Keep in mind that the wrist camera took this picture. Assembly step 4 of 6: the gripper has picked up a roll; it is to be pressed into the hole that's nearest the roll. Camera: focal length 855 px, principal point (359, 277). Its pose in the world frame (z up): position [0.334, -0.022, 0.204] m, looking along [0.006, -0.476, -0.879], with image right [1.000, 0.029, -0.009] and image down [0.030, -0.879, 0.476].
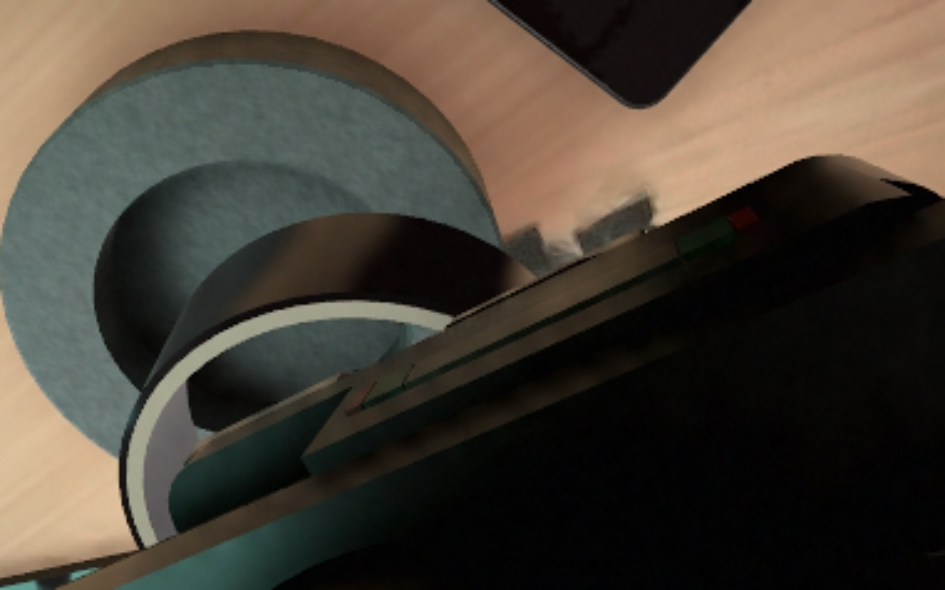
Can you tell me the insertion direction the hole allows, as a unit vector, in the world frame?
[0.00, 0.00, -1.00]
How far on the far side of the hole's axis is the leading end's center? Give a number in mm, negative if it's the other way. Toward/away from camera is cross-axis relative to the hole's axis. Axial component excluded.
-14.9
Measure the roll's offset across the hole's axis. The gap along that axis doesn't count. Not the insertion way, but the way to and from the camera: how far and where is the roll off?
14.9 mm too close to the camera
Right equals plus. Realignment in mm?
-29.2 mm
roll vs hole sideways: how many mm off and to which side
29.2 mm, right
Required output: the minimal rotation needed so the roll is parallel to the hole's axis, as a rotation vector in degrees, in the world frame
[1, 4, 0]
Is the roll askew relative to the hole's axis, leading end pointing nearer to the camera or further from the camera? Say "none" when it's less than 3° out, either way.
none
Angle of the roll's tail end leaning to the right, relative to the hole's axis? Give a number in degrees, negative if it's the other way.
-4
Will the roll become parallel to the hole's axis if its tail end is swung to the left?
no
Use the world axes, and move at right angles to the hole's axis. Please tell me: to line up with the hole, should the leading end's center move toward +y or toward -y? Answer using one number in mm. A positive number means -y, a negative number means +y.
12.0
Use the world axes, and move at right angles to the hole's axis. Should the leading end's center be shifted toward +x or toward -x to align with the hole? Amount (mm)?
-x, 30.5 mm
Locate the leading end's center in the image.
(373, 405)
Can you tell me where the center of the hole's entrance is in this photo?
(255, 312)
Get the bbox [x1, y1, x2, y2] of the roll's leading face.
[166, 212, 588, 559]
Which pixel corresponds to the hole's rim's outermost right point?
(415, 330)
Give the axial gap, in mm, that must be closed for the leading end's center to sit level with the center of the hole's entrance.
55.2 mm
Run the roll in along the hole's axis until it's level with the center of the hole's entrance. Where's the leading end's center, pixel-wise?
(372, 275)
